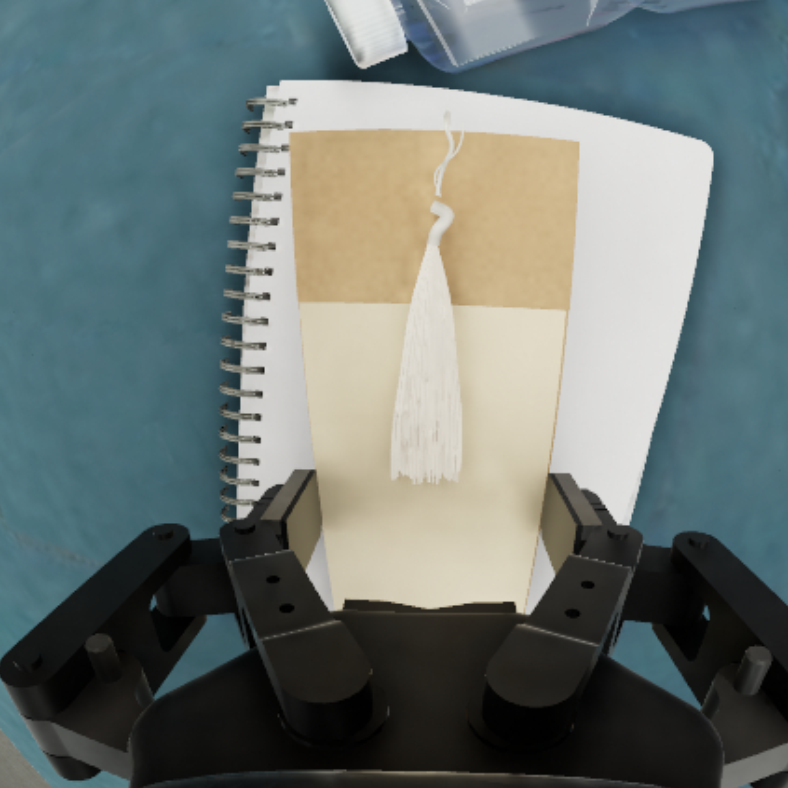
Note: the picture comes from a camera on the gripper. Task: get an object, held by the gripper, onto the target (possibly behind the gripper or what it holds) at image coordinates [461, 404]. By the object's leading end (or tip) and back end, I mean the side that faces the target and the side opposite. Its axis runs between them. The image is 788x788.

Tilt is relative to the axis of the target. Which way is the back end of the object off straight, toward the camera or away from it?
Away from the camera, by 11°.

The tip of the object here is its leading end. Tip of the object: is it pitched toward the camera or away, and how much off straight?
Toward, 11°

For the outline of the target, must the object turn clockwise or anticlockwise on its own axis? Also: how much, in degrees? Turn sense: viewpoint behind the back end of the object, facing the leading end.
clockwise, 8°

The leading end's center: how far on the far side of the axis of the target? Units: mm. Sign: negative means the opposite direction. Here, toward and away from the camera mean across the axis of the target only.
22.3

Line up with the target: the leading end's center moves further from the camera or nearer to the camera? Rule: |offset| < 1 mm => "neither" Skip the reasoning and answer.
nearer

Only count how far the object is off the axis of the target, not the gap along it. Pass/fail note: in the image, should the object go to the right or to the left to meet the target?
To the right

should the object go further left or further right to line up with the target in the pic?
further right

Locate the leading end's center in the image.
(431, 497)

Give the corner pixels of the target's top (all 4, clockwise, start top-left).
(281, 70), (712, 145), (587, 662), (238, 617)

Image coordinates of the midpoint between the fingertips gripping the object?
(431, 501)

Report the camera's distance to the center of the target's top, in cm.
17.2 cm

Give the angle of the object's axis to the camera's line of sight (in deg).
36°

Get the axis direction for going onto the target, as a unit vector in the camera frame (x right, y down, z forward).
[0.04, -0.22, 0.97]

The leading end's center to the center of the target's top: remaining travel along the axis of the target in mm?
Unclear when looking along the axis: about 20 to 38 mm. A side view would settle it.

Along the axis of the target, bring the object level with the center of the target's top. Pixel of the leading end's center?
(432, 468)

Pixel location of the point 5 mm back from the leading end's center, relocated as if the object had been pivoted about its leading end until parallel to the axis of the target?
(431, 504)
